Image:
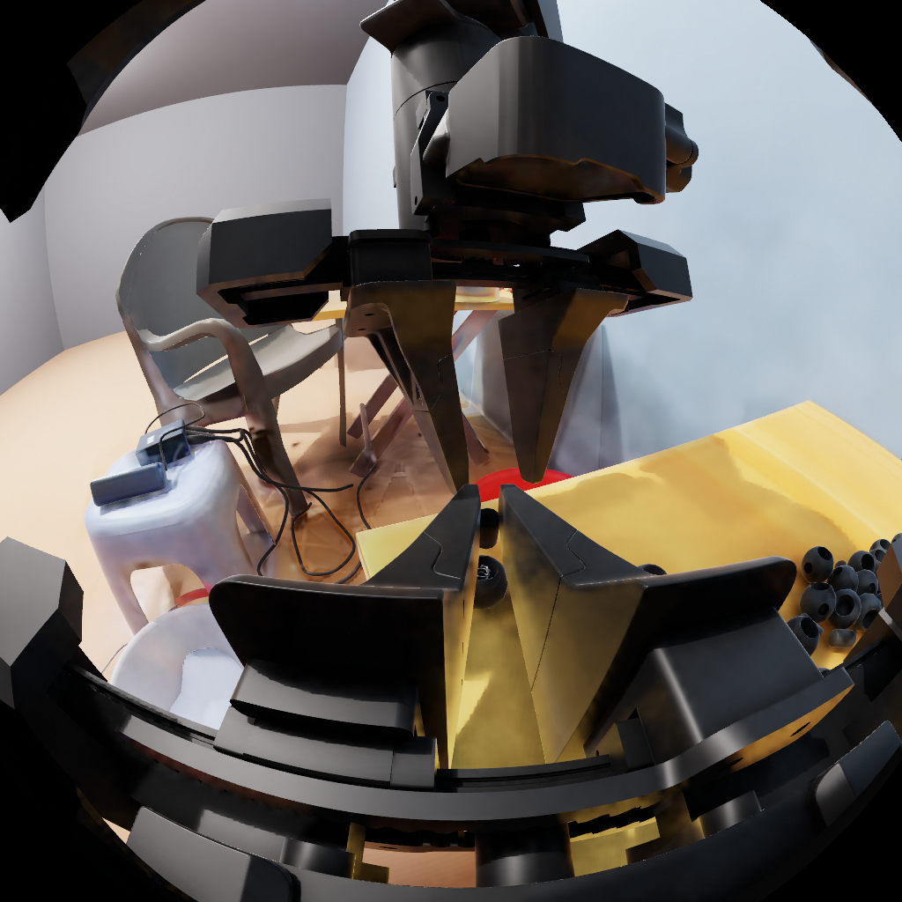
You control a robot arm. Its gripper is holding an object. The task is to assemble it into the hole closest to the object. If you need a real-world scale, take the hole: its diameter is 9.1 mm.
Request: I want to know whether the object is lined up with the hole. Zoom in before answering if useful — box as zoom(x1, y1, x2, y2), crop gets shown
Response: zoom(400, 490, 520, 610)
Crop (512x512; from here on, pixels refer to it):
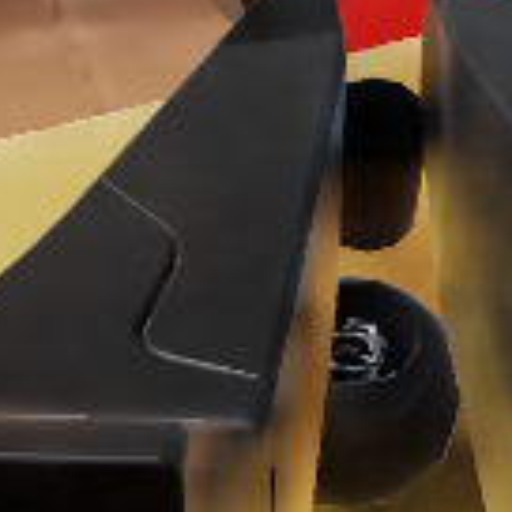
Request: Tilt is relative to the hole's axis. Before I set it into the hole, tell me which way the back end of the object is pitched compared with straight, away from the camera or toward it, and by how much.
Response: Toward the camera by 14°
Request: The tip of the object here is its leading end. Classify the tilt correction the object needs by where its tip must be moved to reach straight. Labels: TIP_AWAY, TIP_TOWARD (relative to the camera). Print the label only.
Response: TIP_TOWARD
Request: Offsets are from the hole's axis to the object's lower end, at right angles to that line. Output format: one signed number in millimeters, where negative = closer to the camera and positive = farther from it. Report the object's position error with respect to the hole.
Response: 9
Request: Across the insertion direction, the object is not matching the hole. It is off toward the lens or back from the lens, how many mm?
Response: Back from the lens, 9 mm.
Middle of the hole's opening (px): (355, 331)
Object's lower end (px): (365, 211)
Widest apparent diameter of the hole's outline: 125 px
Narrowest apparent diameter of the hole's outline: 93 px
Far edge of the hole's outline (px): (361, 285)
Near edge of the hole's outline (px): (348, 378)
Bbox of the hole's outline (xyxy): [292, 285, 416, 379]
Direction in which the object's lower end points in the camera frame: [0.01, 0.70, 0.71]
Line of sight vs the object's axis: 31 degrees
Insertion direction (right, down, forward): [-0.03, 0.85, 0.53]
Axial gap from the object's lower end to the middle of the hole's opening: 3 mm
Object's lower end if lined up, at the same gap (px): (359, 301)
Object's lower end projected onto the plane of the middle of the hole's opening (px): (361, 241)
